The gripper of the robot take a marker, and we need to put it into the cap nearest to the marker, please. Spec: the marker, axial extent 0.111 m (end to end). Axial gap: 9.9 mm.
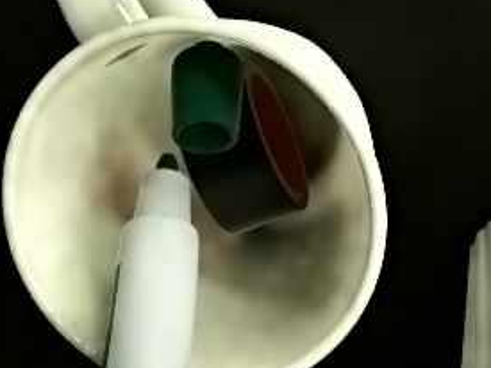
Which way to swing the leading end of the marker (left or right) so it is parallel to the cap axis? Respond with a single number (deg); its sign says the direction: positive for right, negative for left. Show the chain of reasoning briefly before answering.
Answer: Leading end at (168, 156)
50 mm back along its center line: (146, 355)
If it were straight, that would be at (142, 358)
The difference has a component of 4.0 px right
At about 4.83 px/mm, that's 4.0 / 4.83 = 0.8 mm
Its rear end leans asin(0.8 / 50) = 1° that way, so its leading end points left
So: +1
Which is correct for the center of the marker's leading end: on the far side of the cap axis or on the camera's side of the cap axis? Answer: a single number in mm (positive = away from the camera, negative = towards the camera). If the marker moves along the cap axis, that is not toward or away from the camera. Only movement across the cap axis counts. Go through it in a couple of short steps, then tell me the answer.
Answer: Leading end at (168, 156), cap at (204, 137)
Gap along the axis ≈ 9.9 mm
Pushed straight in, it lands at (172, 121)
Its miss has a component of 12.5 px towards the camera
Scale that way ≈ 2.29 px/mm
Offset = 12.5 / 2.29 = 5.5 mm
So: -5.5
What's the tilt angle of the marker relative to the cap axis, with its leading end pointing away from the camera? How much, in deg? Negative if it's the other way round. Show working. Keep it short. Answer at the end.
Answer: If it were straight, the marker would be seen about 58° from end-on
It's seen about 55° from end-on
Its rear end leans 58 - 55 = 3° towards the camera, so its leading end points away from the camera
So: +3
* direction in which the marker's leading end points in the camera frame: [0.16, -0.81, 0.56]
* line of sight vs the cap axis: 56 deg
